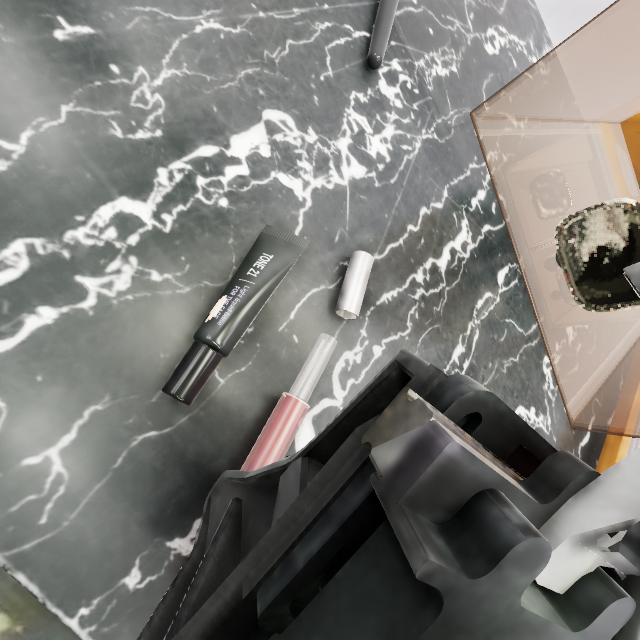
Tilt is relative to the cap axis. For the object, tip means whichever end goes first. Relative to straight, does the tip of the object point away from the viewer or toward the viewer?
away

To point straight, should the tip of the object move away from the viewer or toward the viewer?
toward

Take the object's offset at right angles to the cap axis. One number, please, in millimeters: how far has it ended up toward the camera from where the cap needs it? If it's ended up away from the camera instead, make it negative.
+6.0 mm

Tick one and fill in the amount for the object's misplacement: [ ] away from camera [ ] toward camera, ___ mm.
Toward camera, 6.0 mm

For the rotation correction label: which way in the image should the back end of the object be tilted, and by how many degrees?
Right, 11°

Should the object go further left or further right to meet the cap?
right

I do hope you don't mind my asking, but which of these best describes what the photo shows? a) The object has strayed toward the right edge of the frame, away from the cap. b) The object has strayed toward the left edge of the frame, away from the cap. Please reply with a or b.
b

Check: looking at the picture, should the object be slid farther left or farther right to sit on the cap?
Farther right
